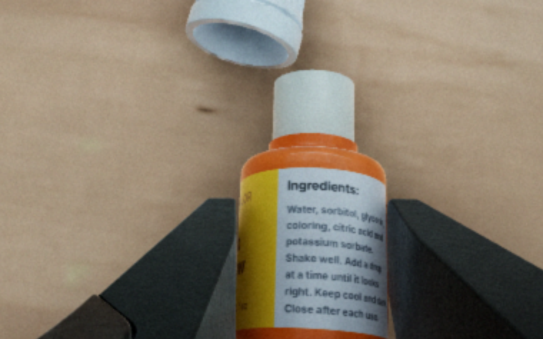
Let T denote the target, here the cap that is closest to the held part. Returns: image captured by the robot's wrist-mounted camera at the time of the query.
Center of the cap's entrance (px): (240, 45)
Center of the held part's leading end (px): (313, 85)
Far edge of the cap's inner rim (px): (237, 62)
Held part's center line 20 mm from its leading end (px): (311, 229)
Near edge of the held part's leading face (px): (319, 69)
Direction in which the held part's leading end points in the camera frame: [0.07, -0.93, 0.36]
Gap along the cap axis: 6 mm
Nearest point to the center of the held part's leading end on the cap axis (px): (230, 81)
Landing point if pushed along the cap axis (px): (323, 46)
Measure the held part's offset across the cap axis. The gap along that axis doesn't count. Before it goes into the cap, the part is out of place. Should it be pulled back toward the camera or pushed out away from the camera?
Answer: Pushed out
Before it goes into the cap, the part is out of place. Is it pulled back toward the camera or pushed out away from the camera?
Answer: Pulled back
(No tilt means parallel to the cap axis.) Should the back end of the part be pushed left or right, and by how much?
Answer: Left, 11.9°
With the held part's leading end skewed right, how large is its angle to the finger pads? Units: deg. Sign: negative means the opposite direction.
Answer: 2.6
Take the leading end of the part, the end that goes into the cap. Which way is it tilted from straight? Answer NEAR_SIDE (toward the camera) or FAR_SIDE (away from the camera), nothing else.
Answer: FAR_SIDE
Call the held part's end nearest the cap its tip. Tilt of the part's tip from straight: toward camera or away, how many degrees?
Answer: Away, 3.4°
